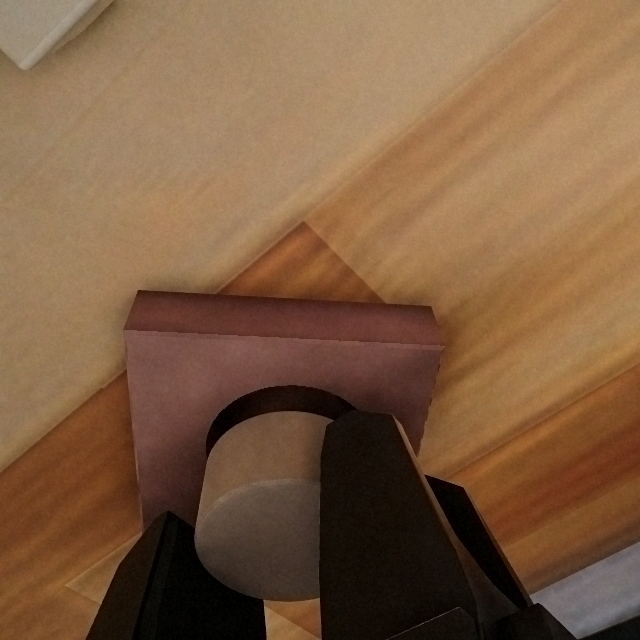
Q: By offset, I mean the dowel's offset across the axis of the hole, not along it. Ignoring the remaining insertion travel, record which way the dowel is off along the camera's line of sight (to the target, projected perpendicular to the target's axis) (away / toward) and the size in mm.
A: Away, 1.6 mm
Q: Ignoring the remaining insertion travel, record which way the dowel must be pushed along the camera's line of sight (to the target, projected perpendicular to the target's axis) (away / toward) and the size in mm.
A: Toward, 1.6 mm
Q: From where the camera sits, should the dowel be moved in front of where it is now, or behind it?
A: in front
